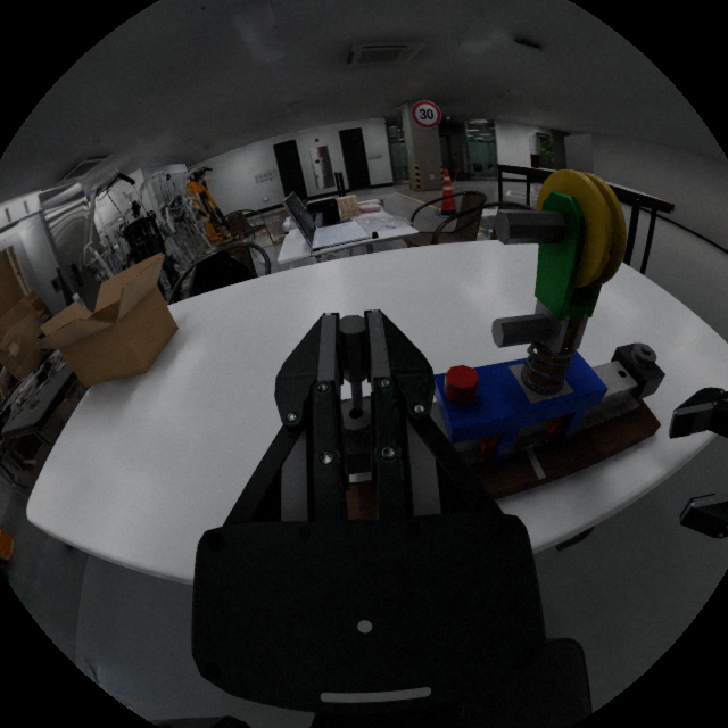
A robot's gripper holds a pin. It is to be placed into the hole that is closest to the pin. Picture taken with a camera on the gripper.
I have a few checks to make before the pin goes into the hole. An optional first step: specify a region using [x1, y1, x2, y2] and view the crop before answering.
[300, 320, 420, 440]
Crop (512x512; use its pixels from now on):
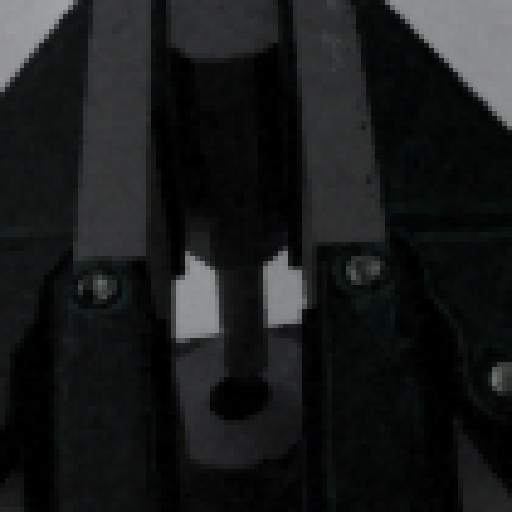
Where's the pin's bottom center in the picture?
[246, 365]
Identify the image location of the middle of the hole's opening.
[239, 396]
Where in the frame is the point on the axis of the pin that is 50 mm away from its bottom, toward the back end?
[225, 63]
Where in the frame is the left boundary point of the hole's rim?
[213, 403]
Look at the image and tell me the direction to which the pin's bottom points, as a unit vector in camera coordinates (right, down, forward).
[0.03, 0.74, 0.68]
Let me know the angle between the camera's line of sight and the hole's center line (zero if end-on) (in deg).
42°
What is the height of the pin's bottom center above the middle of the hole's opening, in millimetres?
4.1 mm
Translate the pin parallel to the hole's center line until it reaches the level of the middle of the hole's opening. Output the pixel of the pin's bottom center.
[251, 385]
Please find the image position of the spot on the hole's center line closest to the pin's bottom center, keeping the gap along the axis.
[234, 377]
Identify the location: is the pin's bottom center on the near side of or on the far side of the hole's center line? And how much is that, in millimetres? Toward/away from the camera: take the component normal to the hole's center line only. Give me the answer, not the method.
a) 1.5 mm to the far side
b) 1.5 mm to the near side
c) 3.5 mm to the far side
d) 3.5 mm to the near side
a
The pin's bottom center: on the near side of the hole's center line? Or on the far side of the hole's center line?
far side
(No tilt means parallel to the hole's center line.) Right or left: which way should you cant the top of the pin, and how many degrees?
Left, 6 degrees
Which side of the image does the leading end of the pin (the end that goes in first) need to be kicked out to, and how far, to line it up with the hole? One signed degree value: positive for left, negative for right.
-6°
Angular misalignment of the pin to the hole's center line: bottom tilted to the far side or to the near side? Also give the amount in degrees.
far side, 4°
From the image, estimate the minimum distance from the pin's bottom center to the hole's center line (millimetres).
2.4 mm
